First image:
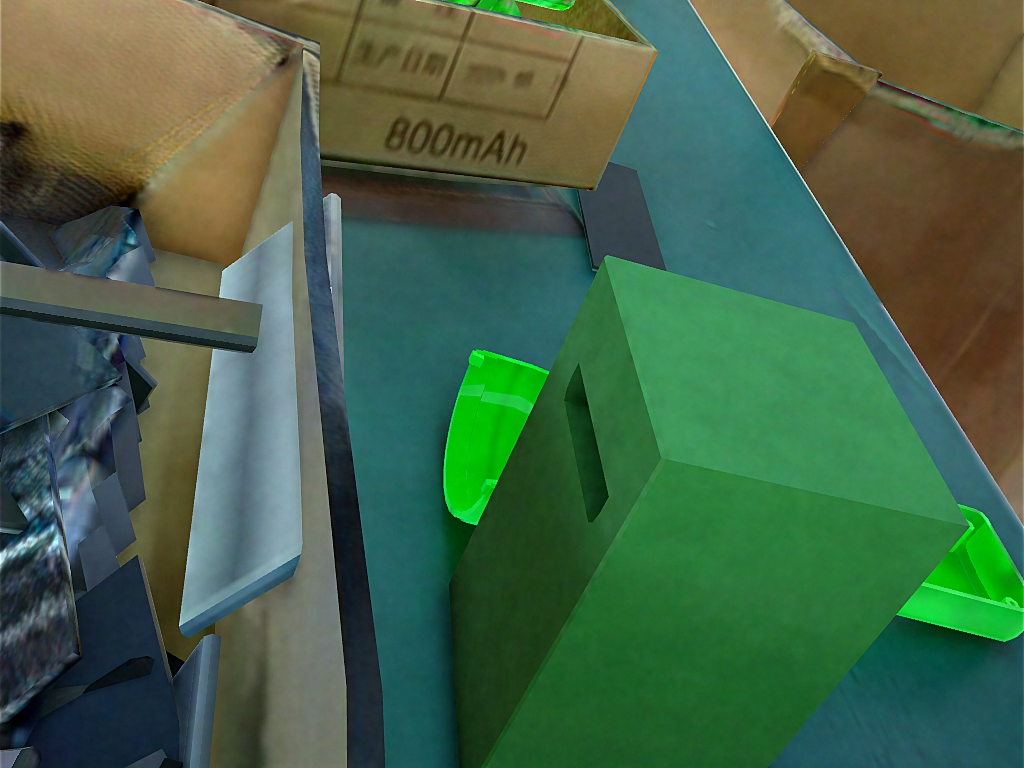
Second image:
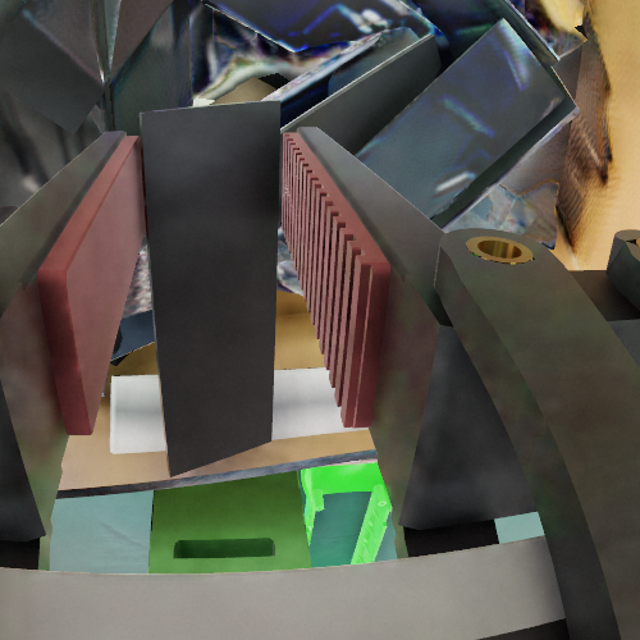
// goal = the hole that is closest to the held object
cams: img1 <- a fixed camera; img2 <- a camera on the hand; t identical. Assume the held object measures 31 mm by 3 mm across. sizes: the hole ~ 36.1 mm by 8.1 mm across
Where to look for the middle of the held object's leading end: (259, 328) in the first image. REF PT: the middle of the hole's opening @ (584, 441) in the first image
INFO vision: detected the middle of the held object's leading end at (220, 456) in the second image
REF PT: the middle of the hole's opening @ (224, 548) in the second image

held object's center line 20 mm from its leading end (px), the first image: (127, 307)
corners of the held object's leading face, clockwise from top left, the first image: (263, 304), (258, 337), (255, 357), (260, 321)
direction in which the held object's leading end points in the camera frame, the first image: [0.96, 0.15, 0.23]
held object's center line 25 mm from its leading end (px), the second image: (217, 382)
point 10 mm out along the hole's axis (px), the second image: (223, 532)
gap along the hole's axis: 0.0590 m
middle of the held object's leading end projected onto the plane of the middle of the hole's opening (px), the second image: (224, 567)
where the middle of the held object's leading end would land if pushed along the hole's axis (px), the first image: (601, 408)
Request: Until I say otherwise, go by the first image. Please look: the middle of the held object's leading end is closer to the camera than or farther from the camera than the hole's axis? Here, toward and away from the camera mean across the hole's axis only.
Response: closer
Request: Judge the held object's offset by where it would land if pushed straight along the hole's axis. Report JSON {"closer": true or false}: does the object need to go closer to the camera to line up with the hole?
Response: {"closer": false}
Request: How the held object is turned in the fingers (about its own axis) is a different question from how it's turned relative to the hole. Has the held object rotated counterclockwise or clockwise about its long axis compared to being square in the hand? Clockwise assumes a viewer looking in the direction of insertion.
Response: counterclockwise
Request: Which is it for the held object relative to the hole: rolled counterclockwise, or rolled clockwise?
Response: counterclockwise
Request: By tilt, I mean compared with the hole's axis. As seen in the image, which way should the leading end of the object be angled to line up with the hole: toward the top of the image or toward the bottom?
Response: bottom
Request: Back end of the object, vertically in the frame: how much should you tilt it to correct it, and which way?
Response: 4°, up
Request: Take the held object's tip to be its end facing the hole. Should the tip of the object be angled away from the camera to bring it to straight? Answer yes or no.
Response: yes
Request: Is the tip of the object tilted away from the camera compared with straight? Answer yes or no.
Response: no
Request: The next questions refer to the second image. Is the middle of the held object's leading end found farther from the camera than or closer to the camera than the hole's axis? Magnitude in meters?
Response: 0.0080 m closer
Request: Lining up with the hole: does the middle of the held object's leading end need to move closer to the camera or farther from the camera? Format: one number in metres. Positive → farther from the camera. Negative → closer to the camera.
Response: +0.0080
